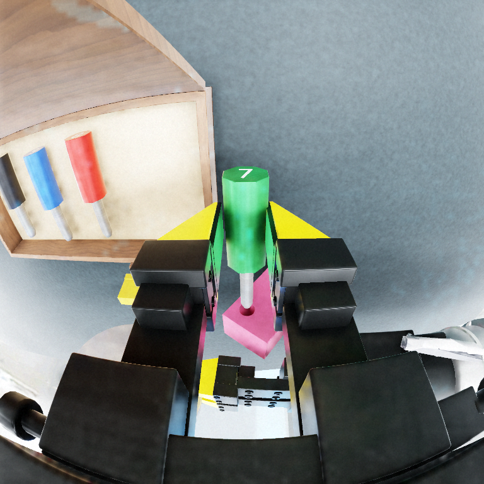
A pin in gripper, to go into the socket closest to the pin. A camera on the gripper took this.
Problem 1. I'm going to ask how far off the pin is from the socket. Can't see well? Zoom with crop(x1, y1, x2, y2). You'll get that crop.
crop(190, 240, 300, 350)
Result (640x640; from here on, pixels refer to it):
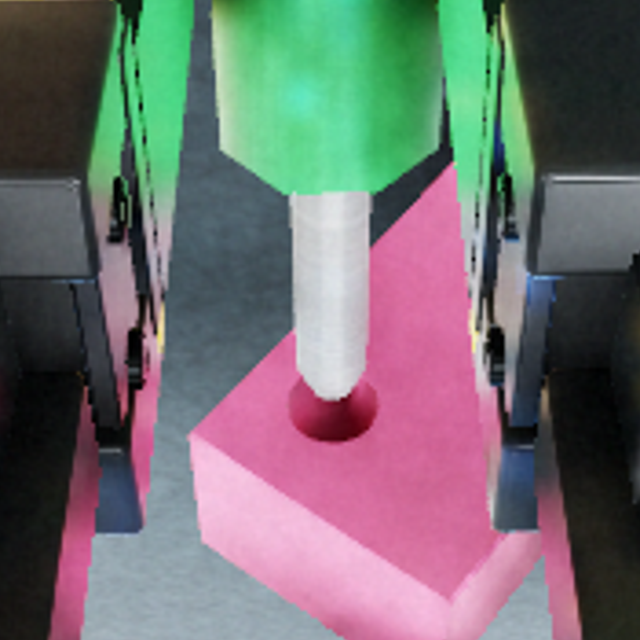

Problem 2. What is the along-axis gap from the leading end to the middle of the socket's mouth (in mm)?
17 mm

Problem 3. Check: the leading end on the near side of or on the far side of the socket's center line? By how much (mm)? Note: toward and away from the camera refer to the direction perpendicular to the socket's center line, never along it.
Near side, 9 mm

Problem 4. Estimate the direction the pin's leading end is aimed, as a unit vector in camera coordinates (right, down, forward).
[0.02, 0.81, 0.59]

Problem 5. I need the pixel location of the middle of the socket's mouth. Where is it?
(332, 405)

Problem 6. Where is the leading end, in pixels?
(332, 384)

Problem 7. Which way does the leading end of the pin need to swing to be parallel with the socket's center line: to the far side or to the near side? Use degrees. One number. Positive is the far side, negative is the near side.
4

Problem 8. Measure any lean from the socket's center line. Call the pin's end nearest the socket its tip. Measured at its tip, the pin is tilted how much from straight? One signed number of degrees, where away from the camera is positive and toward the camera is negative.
-4°

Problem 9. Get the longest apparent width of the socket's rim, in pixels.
92 px

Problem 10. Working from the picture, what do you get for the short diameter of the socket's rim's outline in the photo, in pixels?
75 px

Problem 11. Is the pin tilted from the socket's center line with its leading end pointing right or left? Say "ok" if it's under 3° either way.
ok

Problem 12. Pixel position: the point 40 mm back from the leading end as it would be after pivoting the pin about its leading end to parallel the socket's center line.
(337, 99)

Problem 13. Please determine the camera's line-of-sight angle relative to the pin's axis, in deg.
39°

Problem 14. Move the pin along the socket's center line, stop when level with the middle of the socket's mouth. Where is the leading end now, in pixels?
(330, 471)
